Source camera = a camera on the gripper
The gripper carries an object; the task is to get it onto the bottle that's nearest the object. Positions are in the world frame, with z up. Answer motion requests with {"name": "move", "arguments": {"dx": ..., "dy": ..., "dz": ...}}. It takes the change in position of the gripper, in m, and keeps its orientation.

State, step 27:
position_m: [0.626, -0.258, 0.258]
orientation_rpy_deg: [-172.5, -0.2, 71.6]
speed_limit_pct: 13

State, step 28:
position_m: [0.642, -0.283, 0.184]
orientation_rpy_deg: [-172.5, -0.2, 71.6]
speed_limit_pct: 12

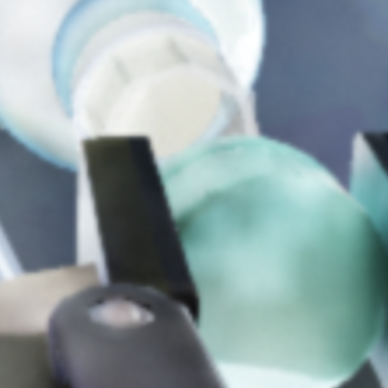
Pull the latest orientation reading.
[-172.5, -0.2, 71.6]

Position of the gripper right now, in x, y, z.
[0.642, -0.283, 0.184]

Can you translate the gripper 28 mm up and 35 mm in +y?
{"name": "move", "arguments": {"dx": 0.000, "dy": 0.035, "dz": 0.028}}
